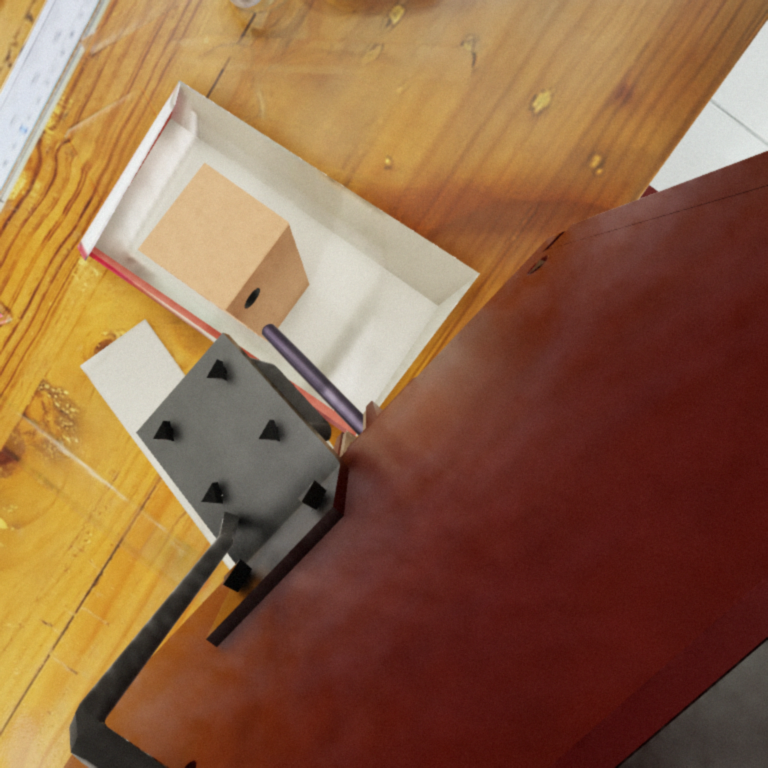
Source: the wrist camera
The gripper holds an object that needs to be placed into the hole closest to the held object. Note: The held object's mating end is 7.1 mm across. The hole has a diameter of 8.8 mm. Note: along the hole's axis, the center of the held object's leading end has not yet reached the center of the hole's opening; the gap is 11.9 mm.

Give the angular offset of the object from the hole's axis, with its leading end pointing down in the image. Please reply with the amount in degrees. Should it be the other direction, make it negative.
-10
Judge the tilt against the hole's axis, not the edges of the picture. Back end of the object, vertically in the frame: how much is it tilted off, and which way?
10°, down
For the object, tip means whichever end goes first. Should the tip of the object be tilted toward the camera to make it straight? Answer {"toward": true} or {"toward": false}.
{"toward": true}
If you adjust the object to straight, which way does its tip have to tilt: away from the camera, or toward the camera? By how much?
Toward the camera, 14 degrees
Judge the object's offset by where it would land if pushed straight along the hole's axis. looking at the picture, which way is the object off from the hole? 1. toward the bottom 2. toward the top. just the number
1
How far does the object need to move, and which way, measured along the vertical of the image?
6.8 mm toward the top
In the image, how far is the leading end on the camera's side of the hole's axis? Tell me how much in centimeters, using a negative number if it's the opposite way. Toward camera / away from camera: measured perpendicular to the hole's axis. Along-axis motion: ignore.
-0.01
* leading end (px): [266, 328]
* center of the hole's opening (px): [252, 298]
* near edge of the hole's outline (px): [249, 296]
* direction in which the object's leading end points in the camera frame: [-0.70, -0.69, 0.21]
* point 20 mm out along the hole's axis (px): [292, 326]
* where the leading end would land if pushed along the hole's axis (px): [242, 311]
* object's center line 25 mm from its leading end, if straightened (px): [316, 362]
